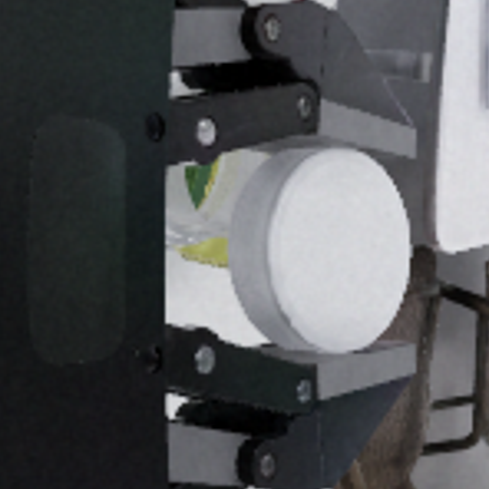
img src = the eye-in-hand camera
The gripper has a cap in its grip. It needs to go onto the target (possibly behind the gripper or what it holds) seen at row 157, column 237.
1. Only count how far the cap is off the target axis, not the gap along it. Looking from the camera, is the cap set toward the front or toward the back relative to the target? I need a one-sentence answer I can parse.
It is set toward the front.
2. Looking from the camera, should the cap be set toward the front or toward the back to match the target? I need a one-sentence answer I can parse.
It should be set toward the back.
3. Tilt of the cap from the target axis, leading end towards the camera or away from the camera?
away
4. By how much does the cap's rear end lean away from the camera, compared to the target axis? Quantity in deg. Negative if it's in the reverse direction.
-9
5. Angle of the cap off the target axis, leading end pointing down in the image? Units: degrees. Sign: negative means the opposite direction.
7
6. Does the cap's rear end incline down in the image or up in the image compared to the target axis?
up
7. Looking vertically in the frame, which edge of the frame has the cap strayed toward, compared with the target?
The bottom edge
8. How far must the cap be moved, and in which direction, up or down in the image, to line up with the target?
16.1 mm up
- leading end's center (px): (305, 249)
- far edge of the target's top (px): (288, 169)
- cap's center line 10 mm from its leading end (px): (340, 250)
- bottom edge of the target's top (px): (225, 239)
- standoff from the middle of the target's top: 25.6 mm
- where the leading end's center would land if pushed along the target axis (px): (218, 231)
